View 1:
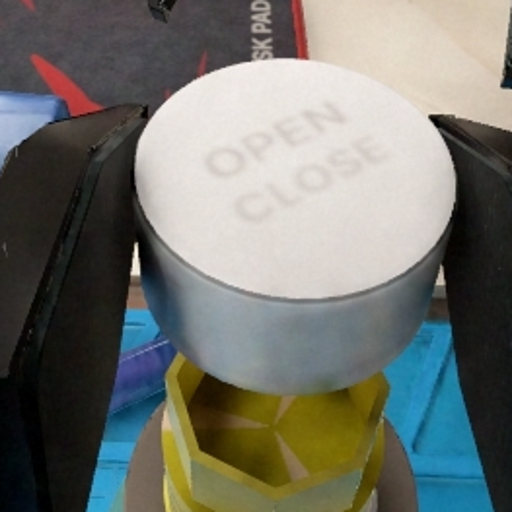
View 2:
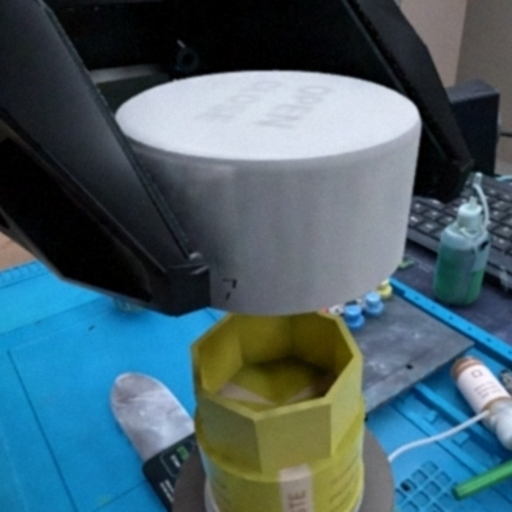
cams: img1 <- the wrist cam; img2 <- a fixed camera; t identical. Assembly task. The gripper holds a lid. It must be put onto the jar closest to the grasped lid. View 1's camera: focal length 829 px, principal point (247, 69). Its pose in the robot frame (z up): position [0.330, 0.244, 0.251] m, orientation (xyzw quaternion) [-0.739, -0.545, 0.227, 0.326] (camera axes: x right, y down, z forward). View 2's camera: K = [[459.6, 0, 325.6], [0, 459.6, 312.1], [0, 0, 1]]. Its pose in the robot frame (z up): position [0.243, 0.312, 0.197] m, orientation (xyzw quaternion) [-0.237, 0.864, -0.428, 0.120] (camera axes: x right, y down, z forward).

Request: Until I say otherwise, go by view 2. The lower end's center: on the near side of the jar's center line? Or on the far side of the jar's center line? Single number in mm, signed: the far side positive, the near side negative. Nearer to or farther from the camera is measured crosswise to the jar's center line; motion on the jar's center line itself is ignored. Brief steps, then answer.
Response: View 2: lower end at (278, 236), jar at (275, 350)
View 1: lower end at (285, 258), jar at (277, 380)
Let g be the gap along the axis, d the offset away from view 2's camera, and s the offset to the right in view 2
s ≈ 2.0 mm
In view 2 it looks 15.6 mm out along the axis: 0.75 g + 0.66 d - 0.01 s = 15.6
In view 1 it looks 13.8 mm out along the axis: 0.44 g - 0.8 d + 0.41 s = 13.8
Solving: g = 23.7 mm, d = -3.2 mm
So: -3.2
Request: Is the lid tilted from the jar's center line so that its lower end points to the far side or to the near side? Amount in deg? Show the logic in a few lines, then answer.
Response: If it were straight, the lid would be seen about 62° from end-on
It's seen about 61° from end-on
Its rear end leans 62 - 61 = 1° to the near side, so its lower end points to the far side
So: Far side, 1 degree
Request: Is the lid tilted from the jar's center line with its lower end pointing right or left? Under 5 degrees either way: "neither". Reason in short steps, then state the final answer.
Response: Lower end at (278, 236)
10 mm back along its center line: (274, 165)
If it were straight, that would be at (272, 164)
The difference has a component of 1.3 px right
At about 8.05 px/mm, that's 1.3 / 8.05 = 0.2 mm
Its rear end leans asin(0.2 / 10) = 1° that way, so its lower end points left
So: neither
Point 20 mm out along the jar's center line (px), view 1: (284, 302)
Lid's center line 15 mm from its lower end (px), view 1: (293, 174)
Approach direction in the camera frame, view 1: [-0.02, 0.73, 0.68]
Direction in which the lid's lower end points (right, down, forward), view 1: [-0.02, 0.75, 0.66]
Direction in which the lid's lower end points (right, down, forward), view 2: [-0.02, 0.78, 0.63]
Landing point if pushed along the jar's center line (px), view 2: (287, 361)
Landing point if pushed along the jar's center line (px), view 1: (277, 355)
